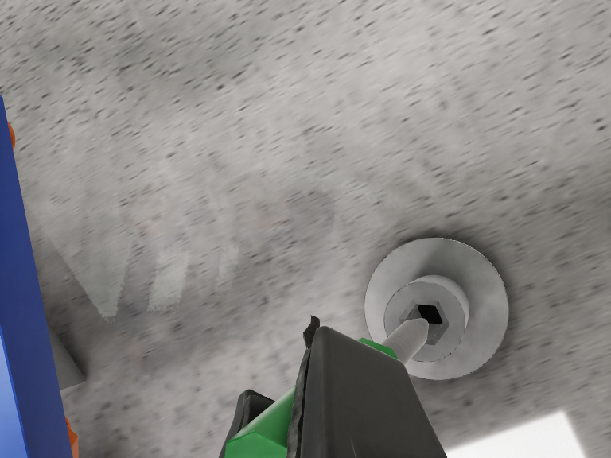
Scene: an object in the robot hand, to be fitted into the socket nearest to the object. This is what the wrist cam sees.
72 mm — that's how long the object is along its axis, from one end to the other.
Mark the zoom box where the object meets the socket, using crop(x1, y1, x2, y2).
crop(380, 250, 490, 360)
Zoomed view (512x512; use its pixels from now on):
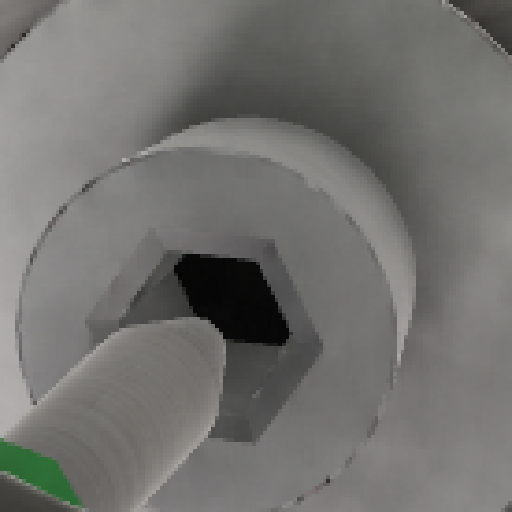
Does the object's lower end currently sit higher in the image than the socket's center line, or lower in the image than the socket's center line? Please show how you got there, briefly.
Leading end at (199, 343), socket at (203, 335)
Gap along the axis ≈ 15.5 mm
Pushed straight in, it lands at (225, 310)
Its miss has a component of 25.3 px up in the image
Scale that way ≈ 17.12 px/mm
Offset = 25.3 / 17.12 = 1.5 mm
So: Higher
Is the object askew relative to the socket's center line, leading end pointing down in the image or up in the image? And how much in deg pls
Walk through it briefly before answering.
Leading end at (199, 343)
20 mm back along its center line: (57, 485)
If it were straight, that would be at (157, 396)
The difference has a component of 97.3 px down in the image
At about 21.14 px/mm, that's 97.3 / 21.14 = 4.6 mm
Its back end leans asin(4.6 / 20) = 13° that way, so its leading end points up in the image
So: Up, 13 degrees
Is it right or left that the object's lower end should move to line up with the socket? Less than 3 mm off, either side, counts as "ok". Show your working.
Leading end at (199, 343), socket at (203, 335)
Gap along the axis ≈ 15.5 mm
Pushed straight in, it lands at (225, 310)
Its miss has a component of 21.9 px right
Scale that way ≈ 17.44 px/mm
Offset = 21.9 / 17.44 = 1.3 mm
So: ok
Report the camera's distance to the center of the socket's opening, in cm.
18.0 cm
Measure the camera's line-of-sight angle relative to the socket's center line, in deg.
9 degrees
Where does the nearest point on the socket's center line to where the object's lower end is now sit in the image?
(175, 370)
